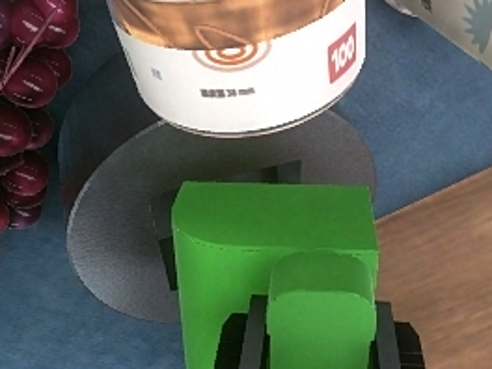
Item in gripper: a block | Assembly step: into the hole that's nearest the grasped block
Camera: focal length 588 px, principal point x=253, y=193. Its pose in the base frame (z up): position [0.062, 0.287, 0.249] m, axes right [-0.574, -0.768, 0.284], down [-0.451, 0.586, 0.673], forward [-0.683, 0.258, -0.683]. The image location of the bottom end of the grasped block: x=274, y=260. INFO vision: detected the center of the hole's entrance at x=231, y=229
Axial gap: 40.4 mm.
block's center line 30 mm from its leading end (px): x=268, y=315
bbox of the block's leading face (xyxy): [183, 181, 368, 332]
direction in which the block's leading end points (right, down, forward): [0.10, -0.46, 0.88]
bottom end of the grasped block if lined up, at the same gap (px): x=258, y=305
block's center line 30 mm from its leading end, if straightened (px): x=304, y=331
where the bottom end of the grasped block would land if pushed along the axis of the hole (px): x=243, y=185
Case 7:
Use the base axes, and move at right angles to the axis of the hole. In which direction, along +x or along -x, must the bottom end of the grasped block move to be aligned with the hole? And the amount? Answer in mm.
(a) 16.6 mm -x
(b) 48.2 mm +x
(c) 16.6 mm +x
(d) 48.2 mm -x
a
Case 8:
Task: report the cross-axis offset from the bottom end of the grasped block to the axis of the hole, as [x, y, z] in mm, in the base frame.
[-16.6, 19.6, 0.0]
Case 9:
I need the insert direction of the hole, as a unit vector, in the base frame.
[0.00, 0.00, -1.00]
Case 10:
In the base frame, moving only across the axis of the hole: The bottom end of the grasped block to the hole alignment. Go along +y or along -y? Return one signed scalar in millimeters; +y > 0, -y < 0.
19.6
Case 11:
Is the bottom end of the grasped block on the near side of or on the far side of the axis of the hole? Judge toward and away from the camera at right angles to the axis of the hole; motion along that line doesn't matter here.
near side
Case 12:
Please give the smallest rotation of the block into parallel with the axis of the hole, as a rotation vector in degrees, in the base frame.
[7, -27, 0]
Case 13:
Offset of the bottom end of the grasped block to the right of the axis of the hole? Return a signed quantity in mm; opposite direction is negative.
11.4
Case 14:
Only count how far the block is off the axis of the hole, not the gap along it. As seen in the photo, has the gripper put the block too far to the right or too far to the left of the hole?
It has put it too far to the right.
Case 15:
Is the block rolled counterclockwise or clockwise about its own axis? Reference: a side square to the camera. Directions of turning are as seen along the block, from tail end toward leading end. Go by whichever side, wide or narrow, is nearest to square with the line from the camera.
counterclockwise
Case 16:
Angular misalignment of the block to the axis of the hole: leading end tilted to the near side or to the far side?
far side
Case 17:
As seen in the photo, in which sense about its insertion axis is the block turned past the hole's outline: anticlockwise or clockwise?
clockwise
